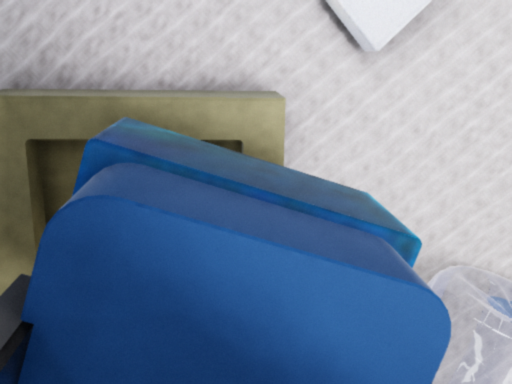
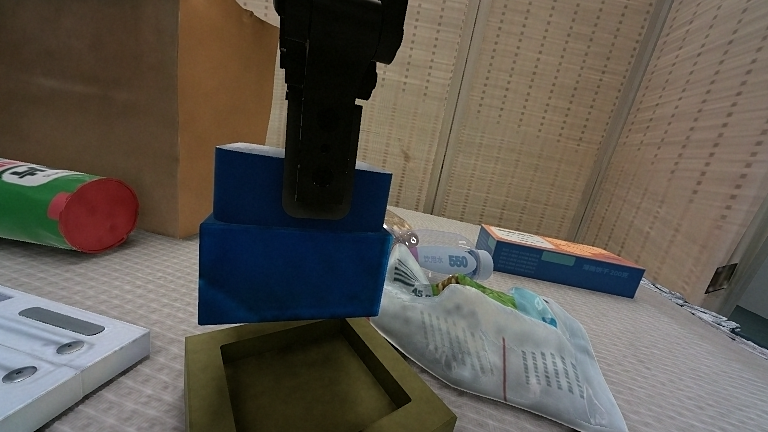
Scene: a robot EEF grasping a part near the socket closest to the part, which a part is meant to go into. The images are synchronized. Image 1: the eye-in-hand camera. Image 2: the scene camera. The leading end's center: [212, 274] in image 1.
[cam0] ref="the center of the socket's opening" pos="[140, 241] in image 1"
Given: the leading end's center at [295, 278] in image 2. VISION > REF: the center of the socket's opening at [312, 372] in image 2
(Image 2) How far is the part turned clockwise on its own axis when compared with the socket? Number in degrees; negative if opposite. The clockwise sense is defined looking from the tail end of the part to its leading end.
17.6

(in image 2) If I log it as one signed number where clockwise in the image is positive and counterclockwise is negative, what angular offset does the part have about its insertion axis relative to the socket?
17.6°

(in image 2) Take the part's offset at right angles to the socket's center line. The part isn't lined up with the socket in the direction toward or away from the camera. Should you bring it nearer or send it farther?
Nearer

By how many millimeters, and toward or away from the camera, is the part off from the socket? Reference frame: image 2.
20 mm away from the camera.
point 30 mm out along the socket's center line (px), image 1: [123, 280]
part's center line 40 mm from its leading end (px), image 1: [211, 359]
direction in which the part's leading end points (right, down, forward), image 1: [-0.07, -0.24, 0.97]
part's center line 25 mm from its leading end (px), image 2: [301, 229]
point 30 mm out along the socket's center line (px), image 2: [321, 314]
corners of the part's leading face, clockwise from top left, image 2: [232, 250], [348, 254], [379, 316], [196, 326]
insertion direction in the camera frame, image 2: [-0.18, 0.96, 0.22]
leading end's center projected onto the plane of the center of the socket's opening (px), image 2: [288, 341]
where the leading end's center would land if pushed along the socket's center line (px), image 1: [213, 230]

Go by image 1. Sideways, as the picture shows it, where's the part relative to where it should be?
Too far right

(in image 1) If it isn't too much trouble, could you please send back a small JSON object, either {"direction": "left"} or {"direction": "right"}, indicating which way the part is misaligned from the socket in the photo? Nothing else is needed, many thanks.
{"direction": "right"}
